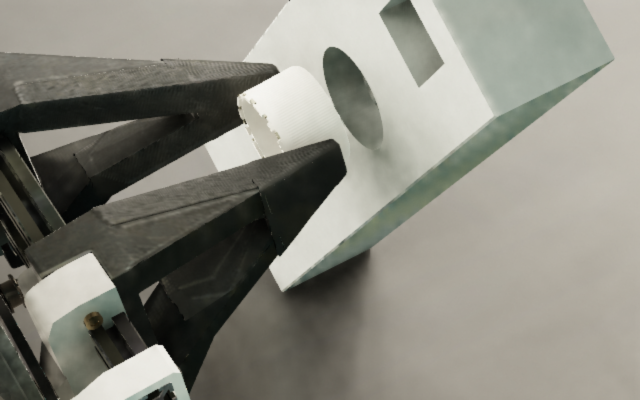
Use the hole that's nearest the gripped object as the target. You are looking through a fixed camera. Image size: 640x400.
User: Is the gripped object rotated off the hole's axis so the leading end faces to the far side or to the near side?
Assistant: near side

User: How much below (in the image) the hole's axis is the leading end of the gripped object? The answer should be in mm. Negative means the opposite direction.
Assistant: -0.3

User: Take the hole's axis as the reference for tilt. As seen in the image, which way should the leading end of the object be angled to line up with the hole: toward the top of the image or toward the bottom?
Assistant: bottom
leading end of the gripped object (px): (322, 111)
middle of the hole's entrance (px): (352, 98)
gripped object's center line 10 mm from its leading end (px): (291, 129)
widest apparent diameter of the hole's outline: 113 px
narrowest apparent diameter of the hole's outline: 40 px
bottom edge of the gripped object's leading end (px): (349, 158)
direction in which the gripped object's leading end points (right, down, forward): [0.84, -0.49, 0.22]
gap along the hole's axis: 9.3 mm
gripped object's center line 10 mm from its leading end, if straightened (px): (291, 126)
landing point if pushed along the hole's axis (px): (351, 97)
